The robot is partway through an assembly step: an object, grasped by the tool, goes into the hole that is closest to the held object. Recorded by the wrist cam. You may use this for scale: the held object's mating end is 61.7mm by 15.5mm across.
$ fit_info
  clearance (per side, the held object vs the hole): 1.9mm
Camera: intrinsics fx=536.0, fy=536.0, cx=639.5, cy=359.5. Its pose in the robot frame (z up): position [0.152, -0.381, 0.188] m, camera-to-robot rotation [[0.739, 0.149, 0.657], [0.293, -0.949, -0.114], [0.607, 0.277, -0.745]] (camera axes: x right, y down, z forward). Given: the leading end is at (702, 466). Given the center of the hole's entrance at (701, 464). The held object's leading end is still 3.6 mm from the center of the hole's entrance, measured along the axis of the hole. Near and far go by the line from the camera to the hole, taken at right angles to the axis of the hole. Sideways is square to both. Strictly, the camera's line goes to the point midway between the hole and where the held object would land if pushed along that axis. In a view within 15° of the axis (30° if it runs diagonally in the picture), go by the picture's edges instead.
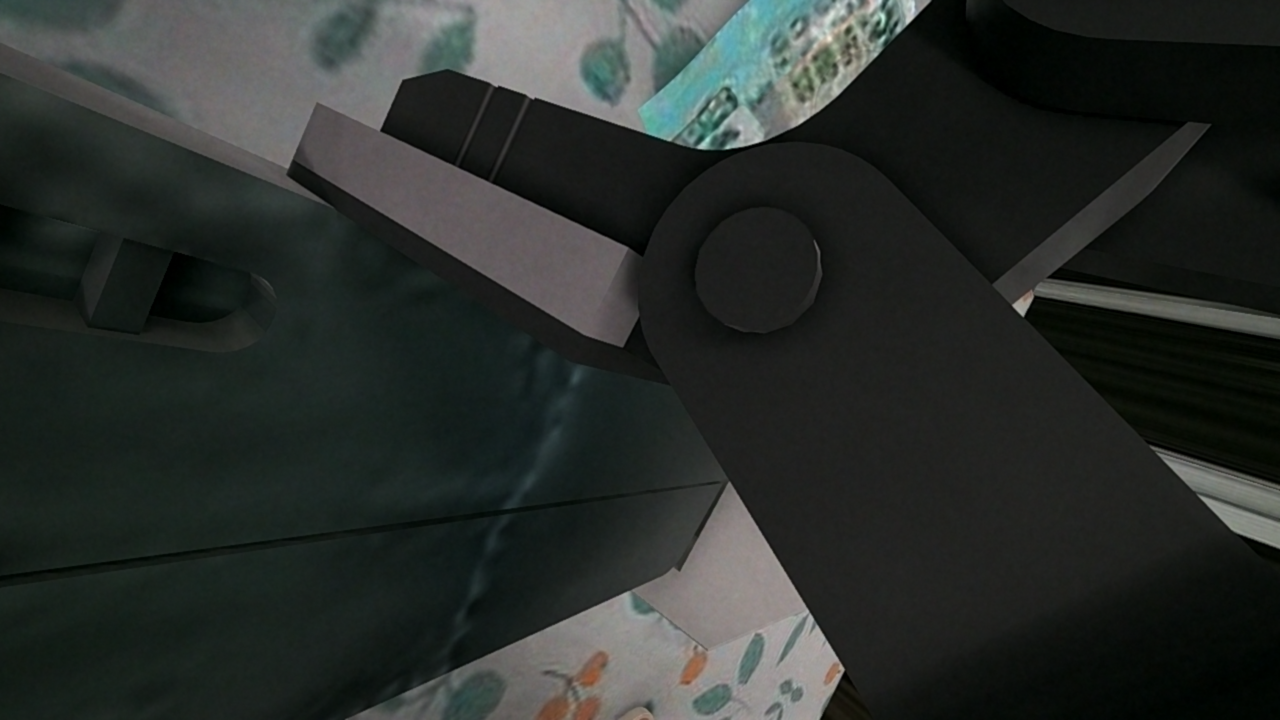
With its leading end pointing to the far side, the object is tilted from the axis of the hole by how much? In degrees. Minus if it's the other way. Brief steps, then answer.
Leading end at (702, 466)
50 mm back along its center line: (615, 472)
If it were straight, that would be at (631, 506)
The difference has a component of 0.4 px to the far side
At about 4.18 px/mm, that's 0.4 / 4.18 = 0.1 mm
Its back end leans asin(0.1 / 50) = 0° that way
Answer: 0
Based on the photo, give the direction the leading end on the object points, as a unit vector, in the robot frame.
[0.94, -0.10, -0.31]
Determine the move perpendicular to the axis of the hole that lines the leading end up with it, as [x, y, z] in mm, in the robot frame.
[-0.6, -0.6, -1.3]
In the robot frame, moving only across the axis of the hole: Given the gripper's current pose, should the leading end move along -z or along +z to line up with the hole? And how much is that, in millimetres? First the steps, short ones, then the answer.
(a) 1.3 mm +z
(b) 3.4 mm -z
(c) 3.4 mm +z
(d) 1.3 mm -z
Move toward the bottom of the picture ≈ -0.7 mm, along [0.33, -0.65, 0.69]
Move to the far side ≈ 1.4 mm, along [-0.28, -0.76, -0.58]
z: -0.7 × 0.69 + 1.4 × -0.58 = -1.3 mm
Answer: d
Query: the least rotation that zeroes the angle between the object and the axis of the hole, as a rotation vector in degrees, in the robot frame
[3, 7, 5]
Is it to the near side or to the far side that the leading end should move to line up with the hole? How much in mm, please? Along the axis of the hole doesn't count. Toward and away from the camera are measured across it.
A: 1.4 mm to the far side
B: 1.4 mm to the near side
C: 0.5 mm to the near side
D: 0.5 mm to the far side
A
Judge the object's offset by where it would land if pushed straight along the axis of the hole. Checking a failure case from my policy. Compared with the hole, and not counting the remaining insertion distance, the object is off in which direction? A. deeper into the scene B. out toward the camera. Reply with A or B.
B
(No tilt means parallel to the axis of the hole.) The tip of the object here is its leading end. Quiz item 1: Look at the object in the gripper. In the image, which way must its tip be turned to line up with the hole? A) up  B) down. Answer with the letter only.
A
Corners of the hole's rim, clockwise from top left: (723, 354), (781, 385), (679, 572), (629, 535)
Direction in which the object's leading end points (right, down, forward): [0.48, 0.15, 0.87]
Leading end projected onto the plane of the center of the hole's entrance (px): (706, 464)
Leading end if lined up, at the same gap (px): (697, 466)
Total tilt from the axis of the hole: 9 degrees
